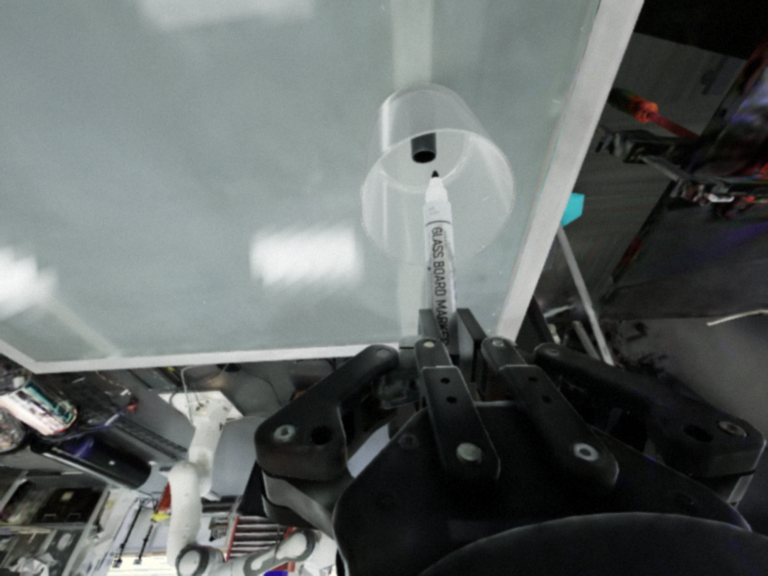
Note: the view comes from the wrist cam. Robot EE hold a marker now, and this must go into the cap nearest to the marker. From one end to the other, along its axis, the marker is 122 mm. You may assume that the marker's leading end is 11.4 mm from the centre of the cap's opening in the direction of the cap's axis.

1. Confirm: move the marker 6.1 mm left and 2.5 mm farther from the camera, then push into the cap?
No. Tilt the marker's back end 7° farther from the camera, pivoting on its leading end. Then make that move, and guide it straight in.
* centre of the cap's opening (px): (424, 156)
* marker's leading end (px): (434, 170)
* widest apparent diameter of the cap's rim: 22 px
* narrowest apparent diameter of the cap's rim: 12 px
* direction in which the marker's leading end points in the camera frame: [-0.01, -0.96, 0.27]
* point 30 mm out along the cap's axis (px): (426, 202)
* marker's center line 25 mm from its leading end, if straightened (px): (437, 210)
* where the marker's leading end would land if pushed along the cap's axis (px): (434, 153)
